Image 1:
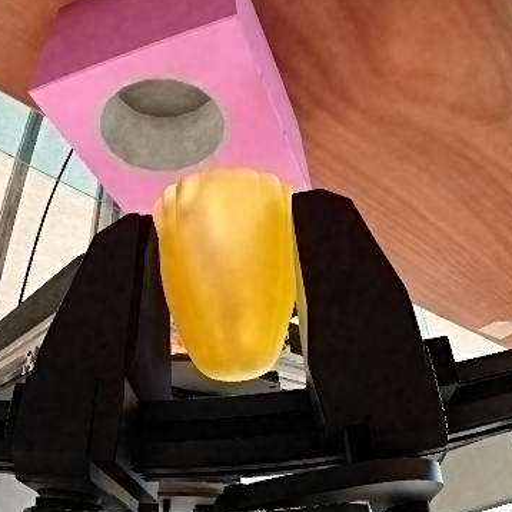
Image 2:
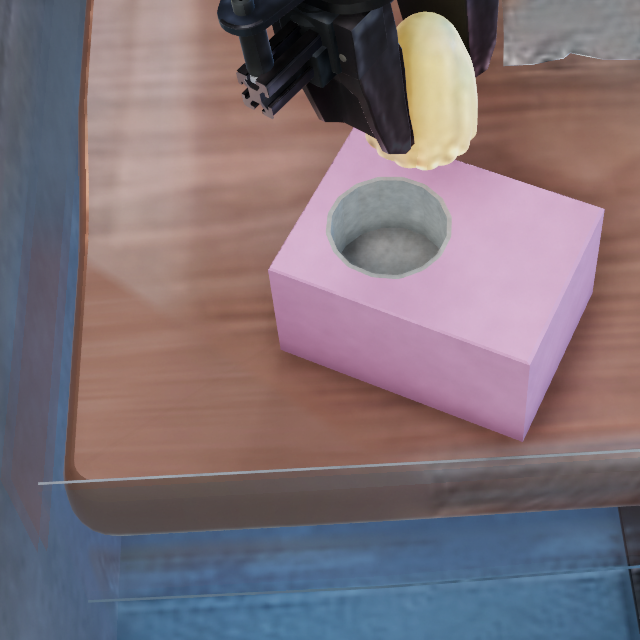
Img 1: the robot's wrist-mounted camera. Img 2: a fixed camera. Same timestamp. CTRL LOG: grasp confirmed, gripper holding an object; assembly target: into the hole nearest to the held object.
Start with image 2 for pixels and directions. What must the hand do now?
Swing the object's tail end 4° left and 3° to the far side, pivoting on its leading end. Move the object 8.8 mm left and 12.3 mm to the near side. Then push it straight in.
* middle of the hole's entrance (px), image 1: [161, 128]
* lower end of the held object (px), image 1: [224, 208]
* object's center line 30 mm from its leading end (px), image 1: [233, 342]
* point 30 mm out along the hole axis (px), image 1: [156, 223]
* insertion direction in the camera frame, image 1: [-0.03, -0.72, 0.70]
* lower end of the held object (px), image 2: [418, 123]
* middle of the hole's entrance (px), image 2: [388, 226]
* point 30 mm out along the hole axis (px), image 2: [385, 157]
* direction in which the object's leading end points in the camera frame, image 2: [-0.01, 0.50, 0.86]
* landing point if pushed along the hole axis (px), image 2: [419, 190]
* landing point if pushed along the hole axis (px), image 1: [219, 119]
